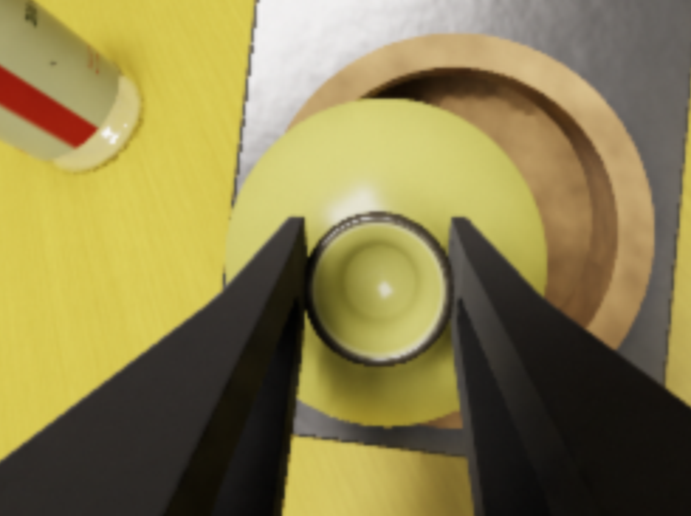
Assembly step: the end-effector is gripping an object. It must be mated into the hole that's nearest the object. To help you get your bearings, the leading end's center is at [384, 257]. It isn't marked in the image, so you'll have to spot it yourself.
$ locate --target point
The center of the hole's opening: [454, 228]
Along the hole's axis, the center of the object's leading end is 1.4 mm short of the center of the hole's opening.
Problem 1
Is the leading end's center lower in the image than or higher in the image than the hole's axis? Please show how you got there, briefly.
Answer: Leading end at [384, 257], hole at [454, 228]
Gap along the axis ≈ 1.4 mm
Pushed straight in, it lands at [384, 256]
Its miss has a component of 29.1 px toward the bottom of the picture
Scale that way ≈ 4.19 px/mm
Offset = 29.1 / 4.19 = 6.9 mm
Final answer: Lower
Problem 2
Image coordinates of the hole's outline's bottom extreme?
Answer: [455, 392]
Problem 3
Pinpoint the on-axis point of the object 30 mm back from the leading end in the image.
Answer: [378, 286]
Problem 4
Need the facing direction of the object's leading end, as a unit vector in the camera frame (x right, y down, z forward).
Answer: [0.05, 0.07, 1.00]
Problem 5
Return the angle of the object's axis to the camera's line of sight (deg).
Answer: 10 deg
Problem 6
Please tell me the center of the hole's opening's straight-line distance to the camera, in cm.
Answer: 14.8 cm
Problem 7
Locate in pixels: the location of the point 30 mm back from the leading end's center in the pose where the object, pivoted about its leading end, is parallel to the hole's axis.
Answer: [380, 291]
